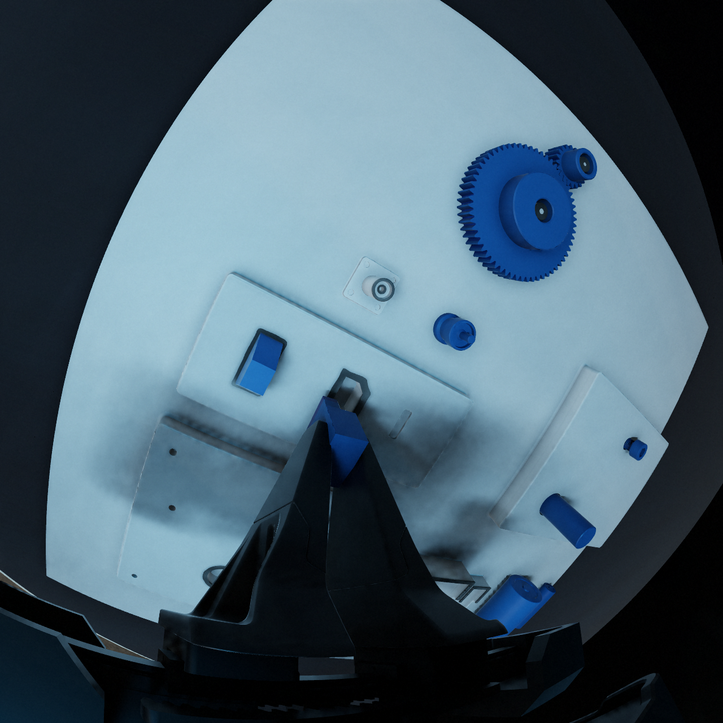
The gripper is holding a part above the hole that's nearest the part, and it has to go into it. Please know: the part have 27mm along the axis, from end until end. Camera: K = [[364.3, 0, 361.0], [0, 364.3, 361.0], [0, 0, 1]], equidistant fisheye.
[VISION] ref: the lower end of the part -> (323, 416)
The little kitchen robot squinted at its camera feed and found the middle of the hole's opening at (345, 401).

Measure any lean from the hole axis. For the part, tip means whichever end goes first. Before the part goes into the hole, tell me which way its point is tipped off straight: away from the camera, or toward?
Toward
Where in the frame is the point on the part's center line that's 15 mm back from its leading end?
(331, 440)
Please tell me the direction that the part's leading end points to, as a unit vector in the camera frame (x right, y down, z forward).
[-0.26, -0.43, 0.86]
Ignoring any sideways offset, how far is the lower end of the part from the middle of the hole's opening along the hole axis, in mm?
6.9 mm
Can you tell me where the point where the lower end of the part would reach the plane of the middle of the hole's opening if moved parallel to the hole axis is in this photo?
(320, 408)
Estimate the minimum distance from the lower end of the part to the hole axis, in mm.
10.2
